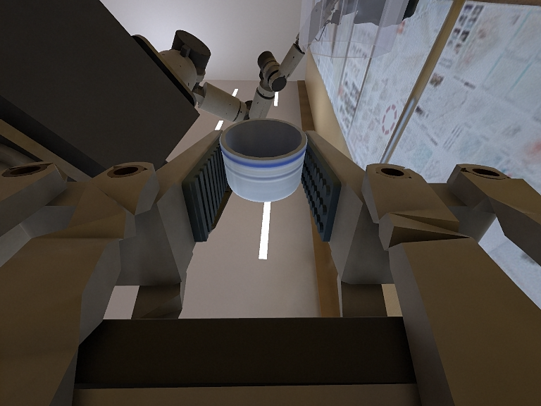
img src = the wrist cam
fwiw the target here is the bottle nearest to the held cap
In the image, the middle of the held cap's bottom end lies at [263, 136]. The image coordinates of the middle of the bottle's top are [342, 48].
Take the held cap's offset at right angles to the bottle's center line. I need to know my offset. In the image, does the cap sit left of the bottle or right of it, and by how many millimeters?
Left of it, 24.3 mm

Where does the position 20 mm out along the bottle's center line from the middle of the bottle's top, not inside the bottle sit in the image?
[329, 112]

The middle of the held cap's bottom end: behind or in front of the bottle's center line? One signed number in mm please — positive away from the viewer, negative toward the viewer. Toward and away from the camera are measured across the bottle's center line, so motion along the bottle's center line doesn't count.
-9.2

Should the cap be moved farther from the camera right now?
Yes

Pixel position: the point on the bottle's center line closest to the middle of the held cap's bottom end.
[325, 128]

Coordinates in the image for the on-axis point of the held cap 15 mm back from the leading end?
[264, 168]

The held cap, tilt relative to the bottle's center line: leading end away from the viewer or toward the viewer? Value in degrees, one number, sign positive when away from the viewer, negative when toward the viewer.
1

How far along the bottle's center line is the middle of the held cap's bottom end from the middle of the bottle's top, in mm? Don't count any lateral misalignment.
26.7 mm

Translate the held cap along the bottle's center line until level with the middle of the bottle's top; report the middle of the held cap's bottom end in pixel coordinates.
[261, 52]

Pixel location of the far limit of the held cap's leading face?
[269, 117]
